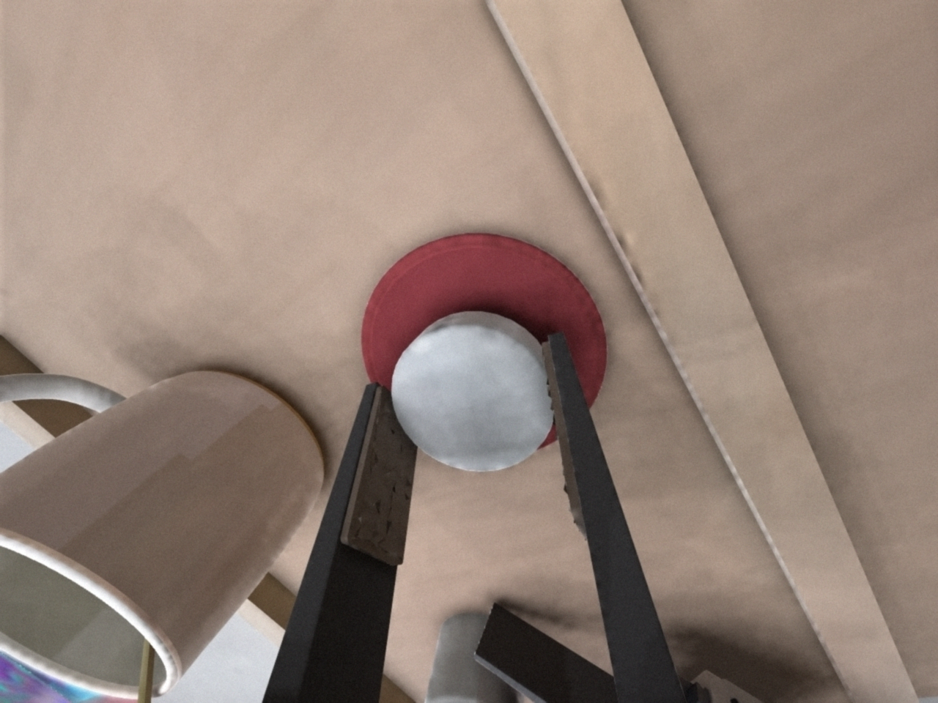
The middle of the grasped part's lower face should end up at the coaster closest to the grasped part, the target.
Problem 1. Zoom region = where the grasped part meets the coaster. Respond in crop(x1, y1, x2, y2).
crop(320, 170, 720, 570)
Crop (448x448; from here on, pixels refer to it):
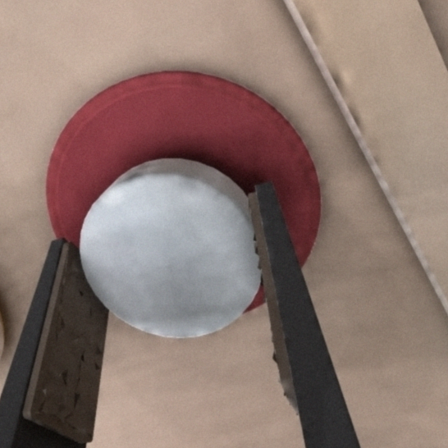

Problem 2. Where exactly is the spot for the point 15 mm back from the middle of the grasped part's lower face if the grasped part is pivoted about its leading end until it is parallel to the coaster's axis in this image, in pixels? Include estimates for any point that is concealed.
x=168, y=265

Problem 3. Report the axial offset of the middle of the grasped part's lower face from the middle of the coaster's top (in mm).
11.3 mm

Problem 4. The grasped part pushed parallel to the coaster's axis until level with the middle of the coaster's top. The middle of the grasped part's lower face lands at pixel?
x=181, y=220

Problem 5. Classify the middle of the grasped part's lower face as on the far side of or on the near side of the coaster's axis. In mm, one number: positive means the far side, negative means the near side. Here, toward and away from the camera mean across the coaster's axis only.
1.3

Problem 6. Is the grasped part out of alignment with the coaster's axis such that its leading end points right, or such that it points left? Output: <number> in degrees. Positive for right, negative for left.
2.4

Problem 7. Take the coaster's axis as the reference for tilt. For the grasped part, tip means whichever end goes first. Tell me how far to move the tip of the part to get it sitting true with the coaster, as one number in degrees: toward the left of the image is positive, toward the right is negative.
2.4°

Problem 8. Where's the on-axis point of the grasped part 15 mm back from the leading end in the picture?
x=167, y=262

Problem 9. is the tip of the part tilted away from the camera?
yes

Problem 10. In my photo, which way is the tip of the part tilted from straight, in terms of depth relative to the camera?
Away from the camera

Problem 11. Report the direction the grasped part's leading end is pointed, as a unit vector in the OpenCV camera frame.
[0.19, -0.36, 0.91]

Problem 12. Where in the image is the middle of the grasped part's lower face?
x=176, y=237

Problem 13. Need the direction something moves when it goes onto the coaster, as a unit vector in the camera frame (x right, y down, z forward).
[0.16, -0.42, 0.89]

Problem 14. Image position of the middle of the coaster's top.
x=176, y=215

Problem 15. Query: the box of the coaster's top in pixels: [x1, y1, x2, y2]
[45, 70, 321, 323]

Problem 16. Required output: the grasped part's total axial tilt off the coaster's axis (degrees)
3.6°
